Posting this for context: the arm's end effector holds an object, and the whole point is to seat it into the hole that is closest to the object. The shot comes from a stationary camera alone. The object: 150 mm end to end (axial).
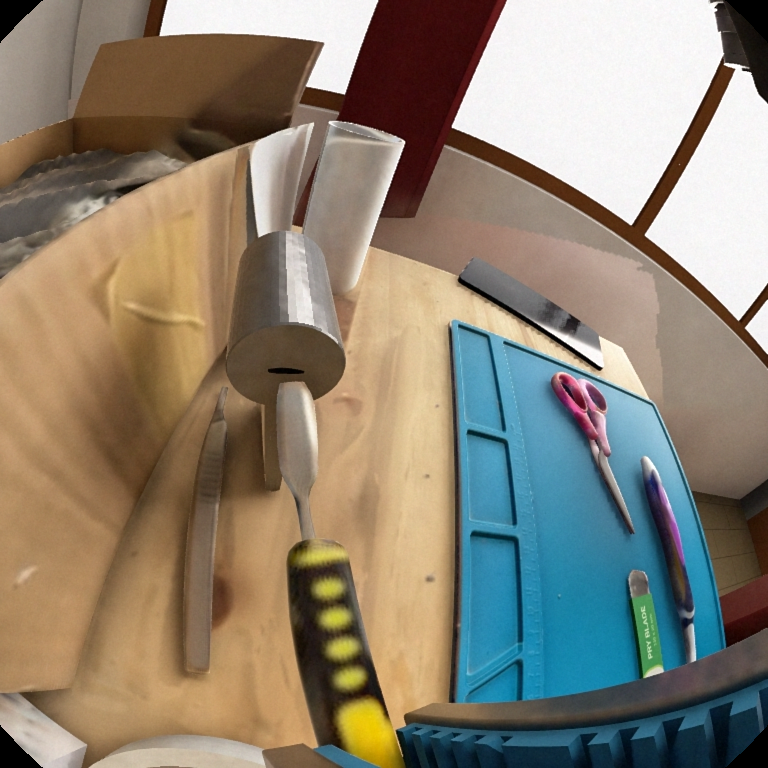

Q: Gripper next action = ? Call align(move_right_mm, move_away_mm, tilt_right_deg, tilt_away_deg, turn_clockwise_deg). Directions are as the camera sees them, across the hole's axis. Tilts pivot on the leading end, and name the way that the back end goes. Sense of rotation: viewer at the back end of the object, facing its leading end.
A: align(-1.3, 4.9, -1, 3, 0)
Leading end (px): [292, 382]
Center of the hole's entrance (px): [286, 370]
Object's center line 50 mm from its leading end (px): [333, 630]
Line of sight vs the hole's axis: 48°
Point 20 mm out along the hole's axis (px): [292, 442]
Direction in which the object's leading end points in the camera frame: [-0.25, -0.73, 0.64]
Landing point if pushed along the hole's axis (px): [290, 356]
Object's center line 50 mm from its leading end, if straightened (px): [329, 631]
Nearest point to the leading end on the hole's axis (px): [288, 396]
